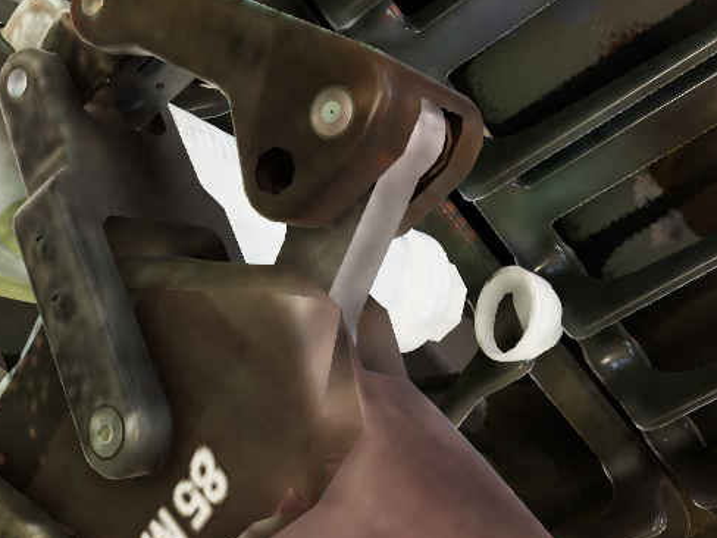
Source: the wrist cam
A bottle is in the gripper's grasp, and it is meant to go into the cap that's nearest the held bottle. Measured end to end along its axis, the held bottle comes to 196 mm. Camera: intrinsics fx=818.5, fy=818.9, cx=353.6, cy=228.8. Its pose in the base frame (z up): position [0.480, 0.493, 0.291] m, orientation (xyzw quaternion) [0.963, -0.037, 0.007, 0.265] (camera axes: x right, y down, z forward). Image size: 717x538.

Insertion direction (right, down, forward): [0.86, 0.23, 0.45]

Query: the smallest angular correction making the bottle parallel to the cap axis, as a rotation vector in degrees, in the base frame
[-2, -9, 9]
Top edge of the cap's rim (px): [512, 271]
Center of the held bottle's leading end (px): [434, 301]

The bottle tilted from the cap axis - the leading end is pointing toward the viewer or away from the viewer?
Away
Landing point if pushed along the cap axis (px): [501, 316]
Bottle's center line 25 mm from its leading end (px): [378, 284]
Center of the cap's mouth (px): [503, 312]

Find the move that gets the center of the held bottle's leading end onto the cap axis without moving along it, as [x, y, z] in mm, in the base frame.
[0.5, 1.3, -0.7]
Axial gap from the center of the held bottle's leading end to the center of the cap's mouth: 27.2 mm

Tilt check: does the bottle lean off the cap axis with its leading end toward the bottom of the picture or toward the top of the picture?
Down

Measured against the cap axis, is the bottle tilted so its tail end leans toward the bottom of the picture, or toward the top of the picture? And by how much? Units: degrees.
3 degrees up

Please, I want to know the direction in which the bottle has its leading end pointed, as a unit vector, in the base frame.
[0.70, -0.60, -0.39]
